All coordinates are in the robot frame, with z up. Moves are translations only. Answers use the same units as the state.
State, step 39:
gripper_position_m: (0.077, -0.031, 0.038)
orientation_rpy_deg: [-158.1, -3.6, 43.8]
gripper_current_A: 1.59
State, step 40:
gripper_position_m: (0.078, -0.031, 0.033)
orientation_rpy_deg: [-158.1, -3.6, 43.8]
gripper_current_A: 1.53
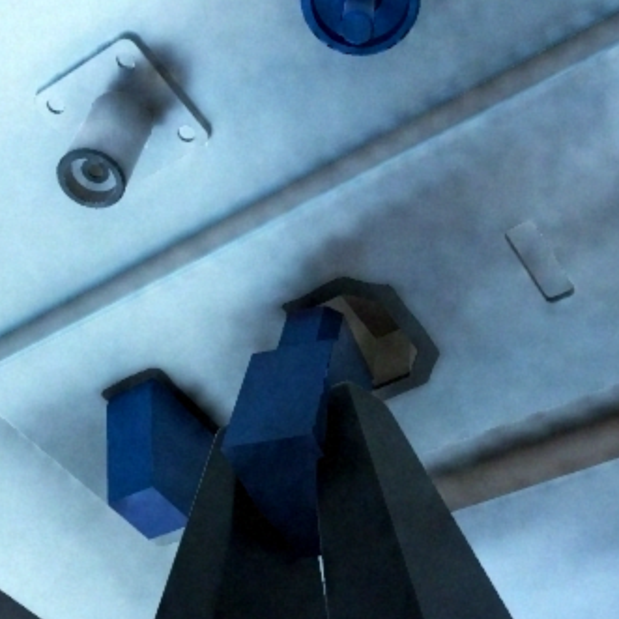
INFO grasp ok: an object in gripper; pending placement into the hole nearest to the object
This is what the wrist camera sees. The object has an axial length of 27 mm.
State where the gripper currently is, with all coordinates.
(0.078, -0.031, 0.033)
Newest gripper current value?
1.53 A
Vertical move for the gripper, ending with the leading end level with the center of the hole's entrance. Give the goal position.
(0.078, -0.031, 0.030)
